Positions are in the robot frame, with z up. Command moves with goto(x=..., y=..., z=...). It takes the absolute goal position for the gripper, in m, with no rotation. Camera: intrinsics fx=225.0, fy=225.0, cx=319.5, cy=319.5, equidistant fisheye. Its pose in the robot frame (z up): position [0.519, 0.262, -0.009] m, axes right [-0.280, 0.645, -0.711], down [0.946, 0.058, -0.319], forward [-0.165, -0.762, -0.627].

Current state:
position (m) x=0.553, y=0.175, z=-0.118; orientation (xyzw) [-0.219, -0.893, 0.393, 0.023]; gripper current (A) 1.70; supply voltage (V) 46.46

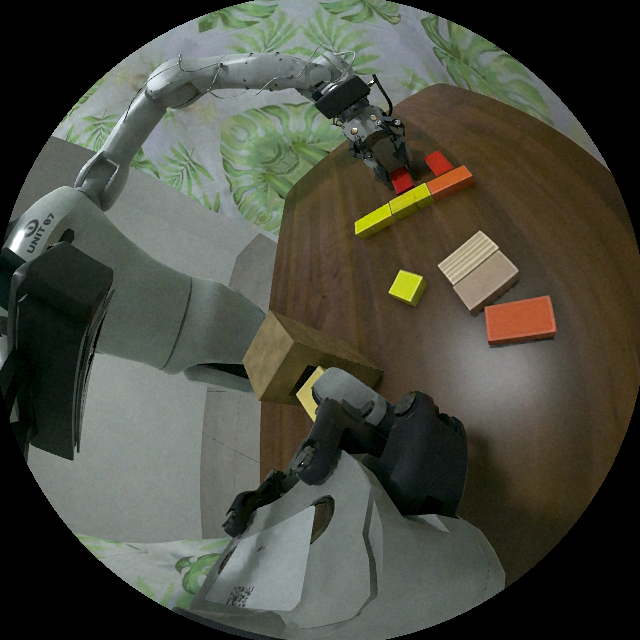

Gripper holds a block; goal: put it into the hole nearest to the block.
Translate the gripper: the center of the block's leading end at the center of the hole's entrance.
goto(x=0.554, y=0.171, z=-0.114)
